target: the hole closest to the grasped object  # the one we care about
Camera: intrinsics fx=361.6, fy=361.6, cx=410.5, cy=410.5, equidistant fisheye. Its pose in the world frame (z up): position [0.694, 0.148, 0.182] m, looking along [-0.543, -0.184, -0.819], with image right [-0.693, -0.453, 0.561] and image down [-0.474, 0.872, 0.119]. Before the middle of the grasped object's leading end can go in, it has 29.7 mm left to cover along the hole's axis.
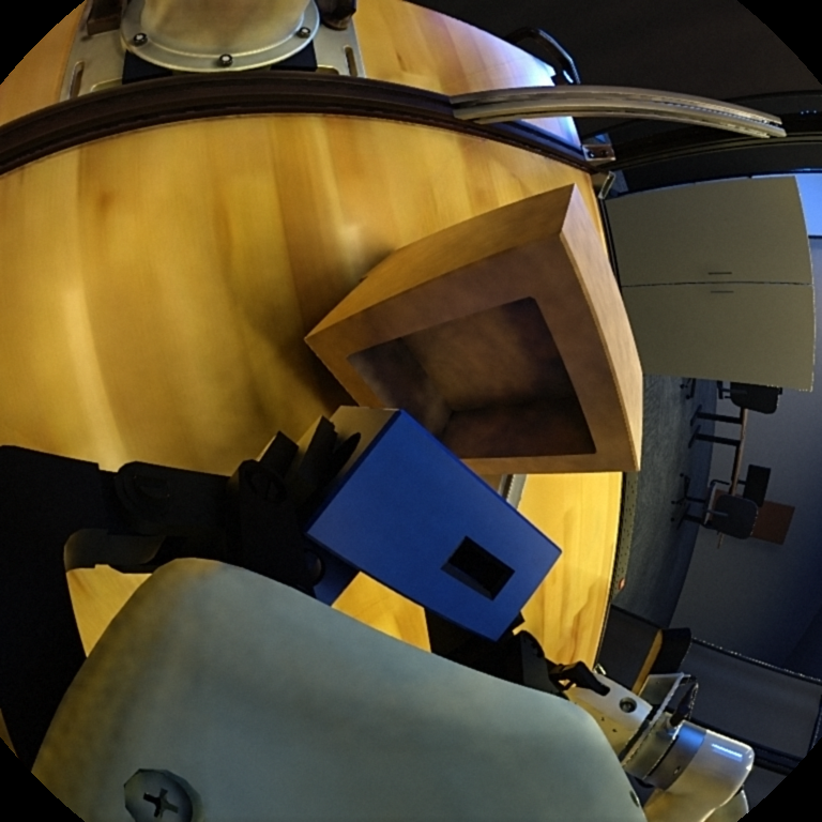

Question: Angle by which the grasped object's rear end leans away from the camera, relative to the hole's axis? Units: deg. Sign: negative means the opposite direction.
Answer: 21.0

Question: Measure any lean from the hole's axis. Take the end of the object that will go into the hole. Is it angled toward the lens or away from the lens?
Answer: Toward the lens

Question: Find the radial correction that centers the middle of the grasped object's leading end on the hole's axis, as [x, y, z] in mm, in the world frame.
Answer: [0.0, -0.3, 0.9]

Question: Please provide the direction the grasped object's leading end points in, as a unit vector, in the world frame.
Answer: [-0.16, -0.98, 0.09]

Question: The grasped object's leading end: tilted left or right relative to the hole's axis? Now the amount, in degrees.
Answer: right, 10.5 deg

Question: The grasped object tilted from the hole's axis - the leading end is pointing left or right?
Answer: right

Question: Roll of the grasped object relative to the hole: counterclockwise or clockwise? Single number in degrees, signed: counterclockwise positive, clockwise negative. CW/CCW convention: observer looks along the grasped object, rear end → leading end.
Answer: 15.6

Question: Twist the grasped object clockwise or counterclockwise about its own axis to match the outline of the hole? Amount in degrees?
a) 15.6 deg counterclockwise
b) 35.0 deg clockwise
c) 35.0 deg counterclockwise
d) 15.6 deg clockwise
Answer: d

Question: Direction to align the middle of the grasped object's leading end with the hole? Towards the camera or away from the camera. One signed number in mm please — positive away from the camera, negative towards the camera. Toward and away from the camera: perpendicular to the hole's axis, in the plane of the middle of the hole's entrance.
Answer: -0.7

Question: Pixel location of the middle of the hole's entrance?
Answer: (466, 402)

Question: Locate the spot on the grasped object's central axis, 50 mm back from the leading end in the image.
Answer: (339, 584)

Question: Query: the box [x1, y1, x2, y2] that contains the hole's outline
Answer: [344, 295, 597, 459]

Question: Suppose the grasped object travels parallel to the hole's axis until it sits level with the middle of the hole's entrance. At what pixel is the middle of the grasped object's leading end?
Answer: (464, 402)

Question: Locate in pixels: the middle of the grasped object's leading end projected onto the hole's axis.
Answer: (435, 466)
